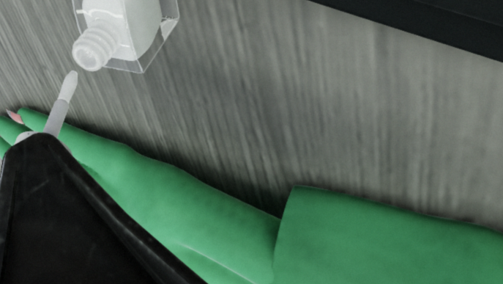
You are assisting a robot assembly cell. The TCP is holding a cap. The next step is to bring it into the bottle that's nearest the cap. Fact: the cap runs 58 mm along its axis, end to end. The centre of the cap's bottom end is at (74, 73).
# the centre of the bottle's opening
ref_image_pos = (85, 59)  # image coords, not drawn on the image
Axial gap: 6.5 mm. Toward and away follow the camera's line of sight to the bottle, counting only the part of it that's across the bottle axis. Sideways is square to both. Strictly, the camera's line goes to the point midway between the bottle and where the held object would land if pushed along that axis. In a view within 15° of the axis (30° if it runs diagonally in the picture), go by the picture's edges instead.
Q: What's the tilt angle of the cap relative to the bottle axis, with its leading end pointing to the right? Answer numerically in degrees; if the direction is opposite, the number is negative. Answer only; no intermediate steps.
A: -15
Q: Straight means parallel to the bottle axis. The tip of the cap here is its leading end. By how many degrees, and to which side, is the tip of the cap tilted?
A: 15° to the left
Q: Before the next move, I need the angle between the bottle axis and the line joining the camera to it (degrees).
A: 54°
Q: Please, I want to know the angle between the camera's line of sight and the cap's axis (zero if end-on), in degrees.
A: 53°
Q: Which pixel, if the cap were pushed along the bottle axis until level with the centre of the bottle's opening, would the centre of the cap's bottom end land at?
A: (85, 59)
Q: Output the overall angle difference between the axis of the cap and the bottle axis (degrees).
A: 15°
